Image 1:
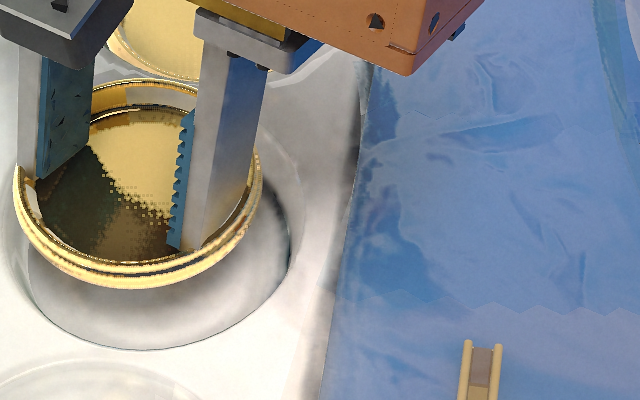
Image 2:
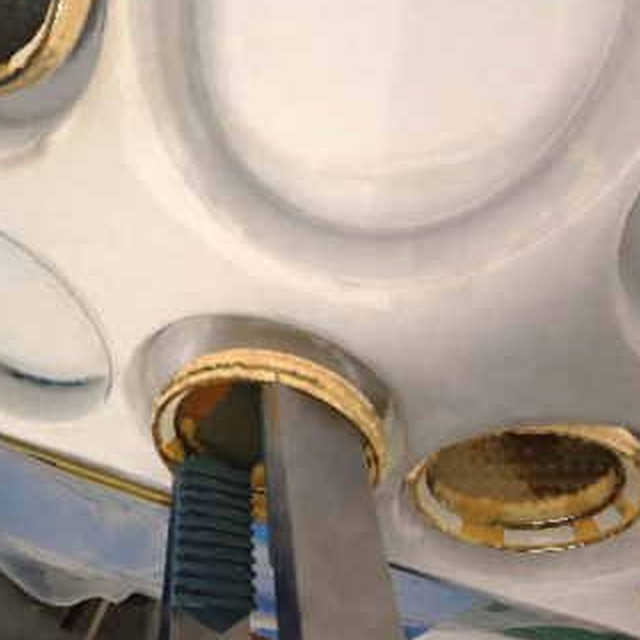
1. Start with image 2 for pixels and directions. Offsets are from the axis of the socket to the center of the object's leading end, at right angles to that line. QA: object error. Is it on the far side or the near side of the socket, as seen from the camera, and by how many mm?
Near side, 3.7 mm

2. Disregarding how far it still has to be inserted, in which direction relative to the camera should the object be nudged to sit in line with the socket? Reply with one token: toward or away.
away

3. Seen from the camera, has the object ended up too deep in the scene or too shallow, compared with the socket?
Too shallow

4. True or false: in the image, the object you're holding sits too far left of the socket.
False
